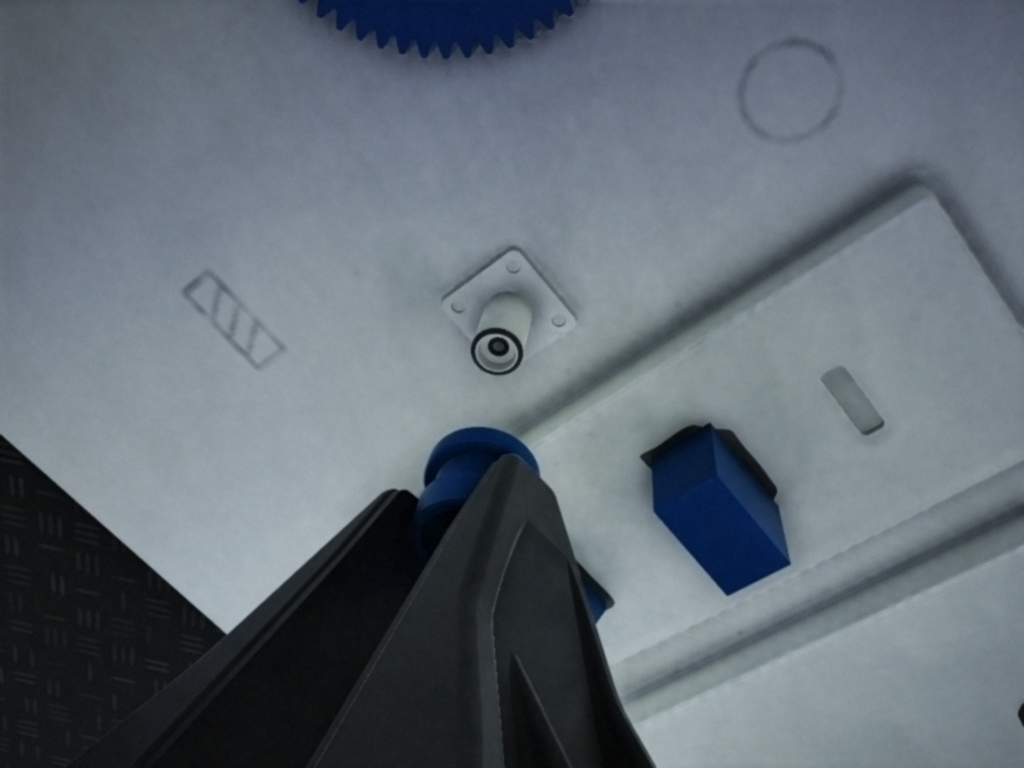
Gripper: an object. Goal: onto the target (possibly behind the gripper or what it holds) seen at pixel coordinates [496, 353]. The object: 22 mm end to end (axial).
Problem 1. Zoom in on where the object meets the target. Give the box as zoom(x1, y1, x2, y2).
zoom(310, 300, 660, 650)
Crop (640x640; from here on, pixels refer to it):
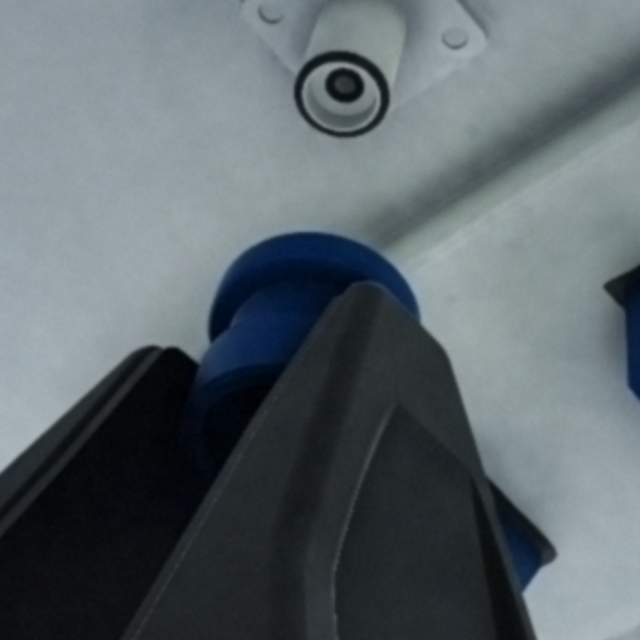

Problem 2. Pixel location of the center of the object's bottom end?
(318, 316)

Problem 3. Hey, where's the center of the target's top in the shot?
(341, 97)

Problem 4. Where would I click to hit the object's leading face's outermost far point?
(295, 396)

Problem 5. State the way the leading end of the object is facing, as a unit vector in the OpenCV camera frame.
[0.13, -0.49, 0.86]

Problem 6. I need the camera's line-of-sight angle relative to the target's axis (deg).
28°

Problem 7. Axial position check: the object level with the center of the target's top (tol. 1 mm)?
no

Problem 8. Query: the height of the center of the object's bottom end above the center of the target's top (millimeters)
35.0 mm

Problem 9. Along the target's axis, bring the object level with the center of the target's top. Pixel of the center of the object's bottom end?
(377, 91)

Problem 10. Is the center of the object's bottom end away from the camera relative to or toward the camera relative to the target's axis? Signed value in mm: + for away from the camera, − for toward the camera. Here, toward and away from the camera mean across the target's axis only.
-1.6

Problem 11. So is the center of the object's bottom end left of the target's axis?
no

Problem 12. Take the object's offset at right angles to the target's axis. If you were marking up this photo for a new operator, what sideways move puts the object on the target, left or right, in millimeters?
Left, 2.9 mm
